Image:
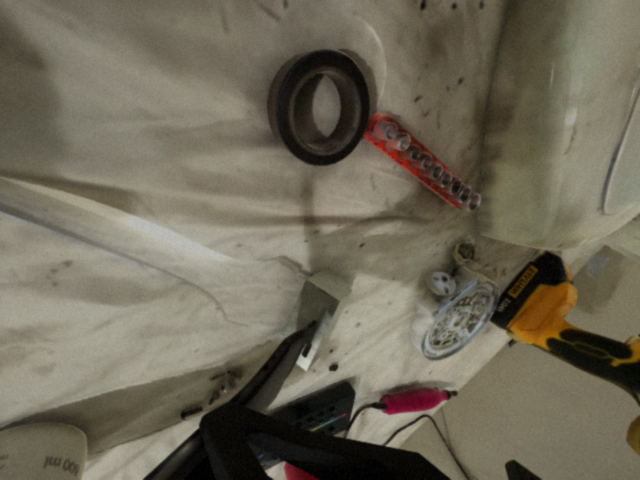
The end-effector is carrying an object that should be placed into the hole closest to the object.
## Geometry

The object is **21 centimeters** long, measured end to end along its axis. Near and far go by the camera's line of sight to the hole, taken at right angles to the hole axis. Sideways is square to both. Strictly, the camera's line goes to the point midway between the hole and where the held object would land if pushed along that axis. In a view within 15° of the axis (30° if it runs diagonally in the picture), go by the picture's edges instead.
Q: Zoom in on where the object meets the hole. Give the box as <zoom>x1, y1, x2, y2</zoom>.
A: <zoom>80, 180, 380, 480</zoom>
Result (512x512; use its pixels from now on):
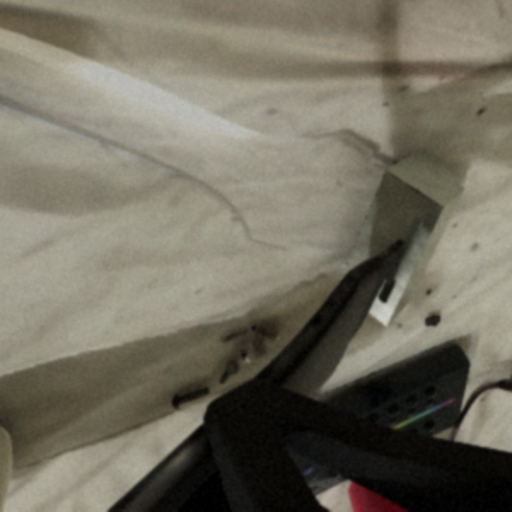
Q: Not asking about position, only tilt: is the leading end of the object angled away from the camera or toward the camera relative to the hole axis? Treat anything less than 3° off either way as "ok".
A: Away
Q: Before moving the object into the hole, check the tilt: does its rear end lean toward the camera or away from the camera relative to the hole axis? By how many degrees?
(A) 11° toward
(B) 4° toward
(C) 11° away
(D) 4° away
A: A
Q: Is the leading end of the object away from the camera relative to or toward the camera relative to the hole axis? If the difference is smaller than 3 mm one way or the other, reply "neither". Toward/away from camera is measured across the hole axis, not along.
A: Away
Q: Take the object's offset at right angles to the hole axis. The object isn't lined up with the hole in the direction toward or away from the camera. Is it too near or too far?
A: Too far
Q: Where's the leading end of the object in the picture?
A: x=381, y=283
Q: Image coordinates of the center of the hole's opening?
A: x=399, y=261
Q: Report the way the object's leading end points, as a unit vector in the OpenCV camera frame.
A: [0.33, -0.02, 0.94]
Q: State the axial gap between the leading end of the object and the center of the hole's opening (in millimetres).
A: 11.4 mm
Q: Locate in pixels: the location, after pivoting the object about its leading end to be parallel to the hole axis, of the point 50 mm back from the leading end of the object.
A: x=297, y=362
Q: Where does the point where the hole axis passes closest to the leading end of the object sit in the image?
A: x=386, y=274
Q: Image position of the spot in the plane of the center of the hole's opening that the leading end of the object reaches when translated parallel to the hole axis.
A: x=394, y=269
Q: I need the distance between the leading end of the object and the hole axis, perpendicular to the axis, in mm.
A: 5.0 mm
